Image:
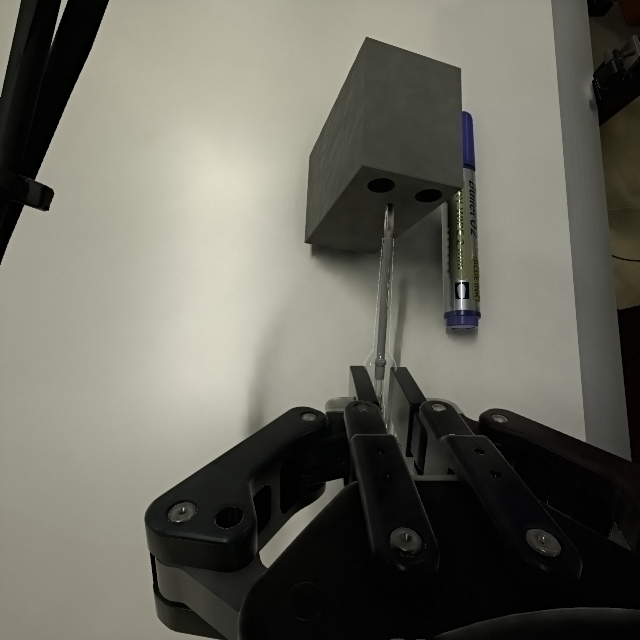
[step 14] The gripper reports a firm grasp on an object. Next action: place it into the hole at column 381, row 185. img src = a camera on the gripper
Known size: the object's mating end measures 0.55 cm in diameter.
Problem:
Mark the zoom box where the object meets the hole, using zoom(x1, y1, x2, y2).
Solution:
zoom(310, 140, 470, 300)
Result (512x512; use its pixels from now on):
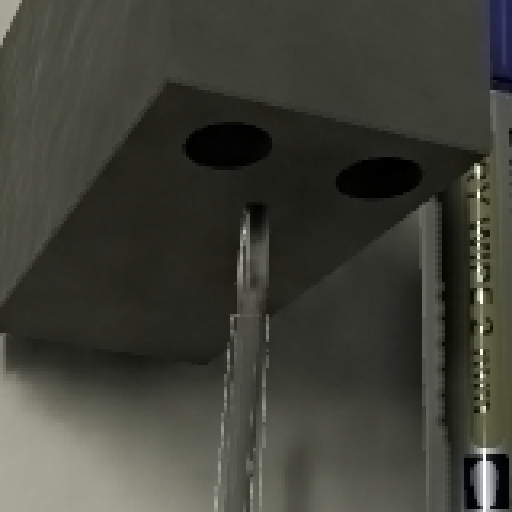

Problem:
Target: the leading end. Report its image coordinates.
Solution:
(257, 203)

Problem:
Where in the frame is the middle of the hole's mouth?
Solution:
(227, 146)

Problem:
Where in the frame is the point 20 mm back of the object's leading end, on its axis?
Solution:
(246, 364)

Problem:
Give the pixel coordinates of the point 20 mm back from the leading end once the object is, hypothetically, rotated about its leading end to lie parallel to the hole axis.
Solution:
(254, 354)

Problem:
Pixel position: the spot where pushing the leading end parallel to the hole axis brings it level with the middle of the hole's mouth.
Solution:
(257, 173)

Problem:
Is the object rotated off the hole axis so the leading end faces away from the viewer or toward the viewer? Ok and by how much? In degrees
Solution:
Toward, 20°

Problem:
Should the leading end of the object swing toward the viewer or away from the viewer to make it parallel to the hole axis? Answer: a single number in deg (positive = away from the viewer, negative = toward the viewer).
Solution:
20

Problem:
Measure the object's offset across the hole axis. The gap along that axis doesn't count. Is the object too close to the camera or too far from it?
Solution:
Too far

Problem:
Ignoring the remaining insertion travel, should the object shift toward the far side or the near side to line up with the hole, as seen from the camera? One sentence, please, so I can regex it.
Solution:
It should shift toward the near side.

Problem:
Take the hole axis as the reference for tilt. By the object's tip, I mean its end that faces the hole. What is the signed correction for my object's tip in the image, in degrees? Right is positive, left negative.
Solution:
-3°

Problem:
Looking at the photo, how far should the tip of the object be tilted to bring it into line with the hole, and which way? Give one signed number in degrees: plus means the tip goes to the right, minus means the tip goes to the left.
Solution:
-3°
